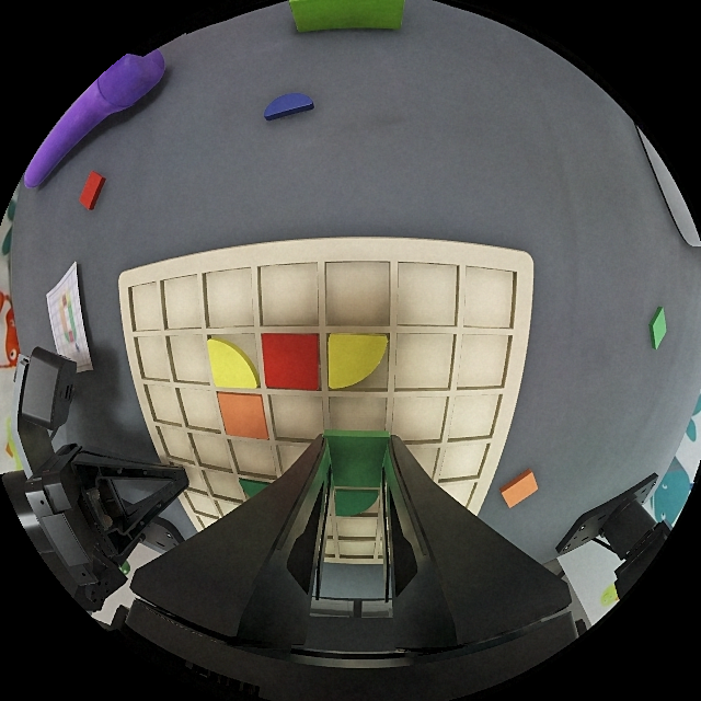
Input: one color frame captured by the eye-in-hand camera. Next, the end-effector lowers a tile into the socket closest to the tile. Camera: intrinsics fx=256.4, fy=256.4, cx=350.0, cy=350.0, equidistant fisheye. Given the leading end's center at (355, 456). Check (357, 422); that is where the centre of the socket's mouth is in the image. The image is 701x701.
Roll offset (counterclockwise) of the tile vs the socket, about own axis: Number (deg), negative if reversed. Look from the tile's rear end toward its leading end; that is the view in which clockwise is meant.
-1
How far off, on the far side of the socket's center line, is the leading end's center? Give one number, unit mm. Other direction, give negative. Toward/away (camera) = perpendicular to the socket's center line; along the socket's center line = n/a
2.4
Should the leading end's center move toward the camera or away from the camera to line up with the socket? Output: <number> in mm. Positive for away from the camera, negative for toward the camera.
-2.4
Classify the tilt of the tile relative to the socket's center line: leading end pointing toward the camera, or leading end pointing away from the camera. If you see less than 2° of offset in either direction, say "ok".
away
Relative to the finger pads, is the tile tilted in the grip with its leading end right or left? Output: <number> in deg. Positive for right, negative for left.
0
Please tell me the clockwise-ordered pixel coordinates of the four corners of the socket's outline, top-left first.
(328, 397), (387, 397), (384, 444), (331, 444)
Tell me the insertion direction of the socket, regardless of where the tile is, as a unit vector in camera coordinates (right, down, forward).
[0.05, -0.26, 0.96]
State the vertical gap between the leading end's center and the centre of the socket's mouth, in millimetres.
23.0 mm
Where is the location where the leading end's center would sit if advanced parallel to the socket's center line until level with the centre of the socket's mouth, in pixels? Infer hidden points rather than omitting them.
(357, 426)
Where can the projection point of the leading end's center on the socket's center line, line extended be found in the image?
(356, 452)
